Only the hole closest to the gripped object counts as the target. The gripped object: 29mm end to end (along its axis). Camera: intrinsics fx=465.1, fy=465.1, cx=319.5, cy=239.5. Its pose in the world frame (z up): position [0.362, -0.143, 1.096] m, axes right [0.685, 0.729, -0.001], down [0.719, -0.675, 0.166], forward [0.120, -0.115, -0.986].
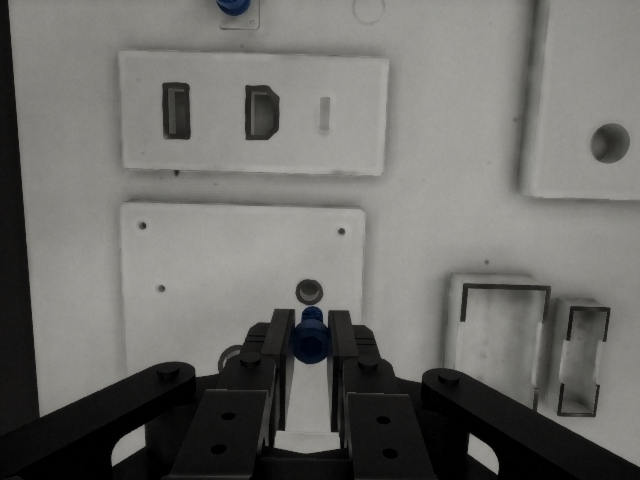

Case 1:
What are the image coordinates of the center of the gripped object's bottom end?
(312, 315)

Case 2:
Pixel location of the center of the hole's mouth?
(309, 292)

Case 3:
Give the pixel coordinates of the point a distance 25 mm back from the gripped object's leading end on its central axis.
(310, 342)

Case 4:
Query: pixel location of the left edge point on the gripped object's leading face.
(301, 314)

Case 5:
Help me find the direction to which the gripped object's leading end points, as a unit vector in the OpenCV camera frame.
[0.00, -0.19, 0.98]

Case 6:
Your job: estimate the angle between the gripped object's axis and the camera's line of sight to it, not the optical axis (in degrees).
20 degrees

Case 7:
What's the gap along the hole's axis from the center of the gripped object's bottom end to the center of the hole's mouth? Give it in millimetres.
39 mm

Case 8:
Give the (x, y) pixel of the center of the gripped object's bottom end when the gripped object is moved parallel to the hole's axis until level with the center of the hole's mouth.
(313, 288)

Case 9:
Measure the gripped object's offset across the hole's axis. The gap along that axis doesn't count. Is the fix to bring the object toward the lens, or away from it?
Away from the lens, 2 mm.

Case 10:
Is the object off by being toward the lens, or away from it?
Toward the lens, 2 mm.

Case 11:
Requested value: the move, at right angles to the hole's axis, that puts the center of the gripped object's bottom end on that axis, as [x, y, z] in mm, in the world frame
[-0.1, -2.8, 0.0]

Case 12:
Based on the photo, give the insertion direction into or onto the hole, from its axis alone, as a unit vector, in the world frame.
[0.00, 0.00, -1.00]
